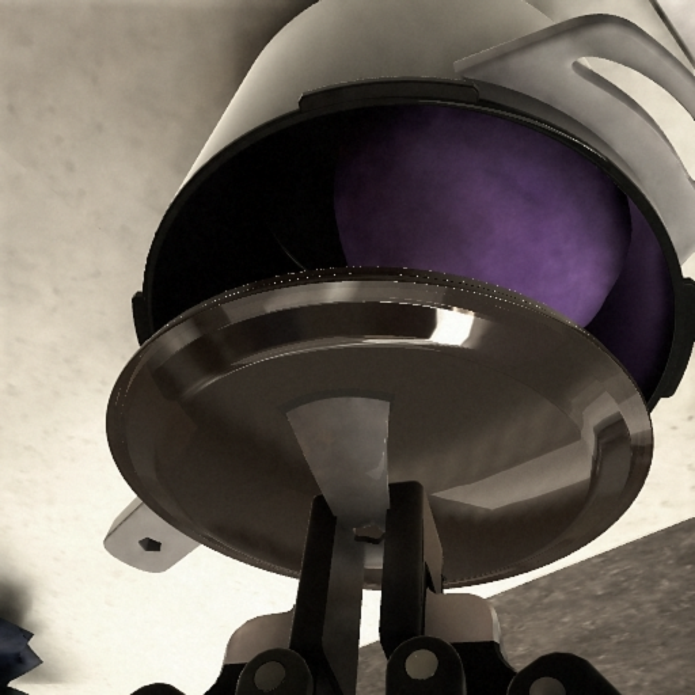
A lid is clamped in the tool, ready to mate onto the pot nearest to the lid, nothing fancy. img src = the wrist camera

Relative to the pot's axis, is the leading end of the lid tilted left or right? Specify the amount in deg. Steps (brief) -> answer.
Leading end at [375, 451]
20 mm back along its center line: [371, 534]
If it were straight, that would be at [368, 526]
The difference has a component of 3.4 px right
At about 5.07 px/mm, that's 3.4 / 5.07 = 0.7 mm
Its back end leans asin(0.7 / 20) = 2° that way, so its leading end points left
So: Left, 2°
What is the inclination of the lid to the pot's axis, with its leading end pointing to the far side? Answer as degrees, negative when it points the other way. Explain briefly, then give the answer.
If it were straight, the lid would be seen about 48° from end-on
It's seen about 55° from end-on
Its back end leans 55 - 48 = 7° to the far side, so its leading end points to the near side
So: -7
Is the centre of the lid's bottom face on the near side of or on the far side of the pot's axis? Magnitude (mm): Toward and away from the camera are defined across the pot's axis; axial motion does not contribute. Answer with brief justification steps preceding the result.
Leading end at [375, 451], pot at [405, 348]
Gap along the axis ≈ 13.8 mm
Pushed straight on, it lands at [379, 405]
Its miss has a component of 59.1 px to the far side
Scale that way ≈ 3.33 px/mm
Offset = 59.1 / 3.33 = 17.7 mm
So: Far side, 17.7 mm
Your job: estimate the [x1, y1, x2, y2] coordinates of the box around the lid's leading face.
[119, 261, 640, 570]
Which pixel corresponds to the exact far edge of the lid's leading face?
[367, 569]
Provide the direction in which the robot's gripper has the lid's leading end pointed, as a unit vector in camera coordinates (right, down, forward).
[0.06, -0.74, 0.67]
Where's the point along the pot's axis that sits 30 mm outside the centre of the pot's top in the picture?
[399, 454]
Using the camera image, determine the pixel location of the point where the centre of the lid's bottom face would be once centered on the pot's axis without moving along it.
[402, 393]
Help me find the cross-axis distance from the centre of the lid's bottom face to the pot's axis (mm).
18.4 mm
